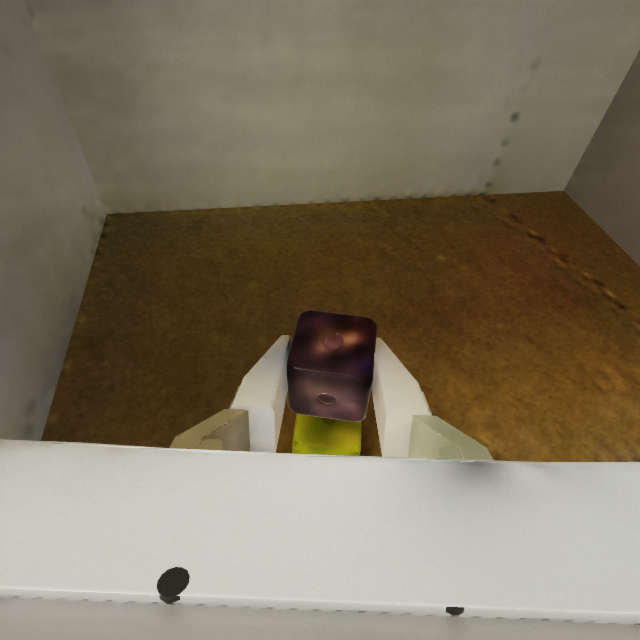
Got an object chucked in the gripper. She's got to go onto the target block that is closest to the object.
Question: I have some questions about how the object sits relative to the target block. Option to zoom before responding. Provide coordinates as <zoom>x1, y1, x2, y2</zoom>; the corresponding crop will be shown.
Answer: <zoom>250, 300, 400, 450</zoom>
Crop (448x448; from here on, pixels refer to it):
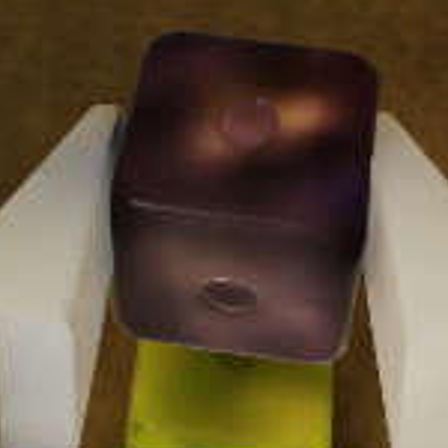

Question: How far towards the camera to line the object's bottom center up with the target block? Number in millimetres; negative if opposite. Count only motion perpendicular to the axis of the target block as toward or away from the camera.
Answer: 0.2

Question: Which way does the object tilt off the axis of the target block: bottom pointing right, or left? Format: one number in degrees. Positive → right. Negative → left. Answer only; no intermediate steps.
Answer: 1

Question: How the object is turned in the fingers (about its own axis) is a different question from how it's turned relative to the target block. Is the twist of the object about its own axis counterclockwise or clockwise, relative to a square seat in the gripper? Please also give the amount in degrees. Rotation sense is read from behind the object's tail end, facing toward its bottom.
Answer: clockwise, 7°

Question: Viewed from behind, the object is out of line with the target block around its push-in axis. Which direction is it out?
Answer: Clockwise

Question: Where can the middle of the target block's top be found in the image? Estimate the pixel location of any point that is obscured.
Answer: (234, 348)

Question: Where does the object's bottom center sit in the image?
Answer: (241, 261)

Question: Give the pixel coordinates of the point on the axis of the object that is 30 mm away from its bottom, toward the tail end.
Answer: (248, 146)

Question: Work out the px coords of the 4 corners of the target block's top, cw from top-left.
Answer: (152, 259), (330, 276), (325, 446), (128, 427)

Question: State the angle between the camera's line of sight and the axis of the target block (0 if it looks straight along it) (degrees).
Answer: 29°

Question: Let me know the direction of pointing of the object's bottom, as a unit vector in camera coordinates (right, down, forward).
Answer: [-0.01, 0.67, 0.74]

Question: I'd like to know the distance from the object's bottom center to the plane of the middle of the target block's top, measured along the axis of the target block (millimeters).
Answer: 28.0 mm

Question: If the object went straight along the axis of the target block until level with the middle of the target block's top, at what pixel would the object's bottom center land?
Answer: (232, 347)

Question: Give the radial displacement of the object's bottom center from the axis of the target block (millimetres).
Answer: 0.3 mm
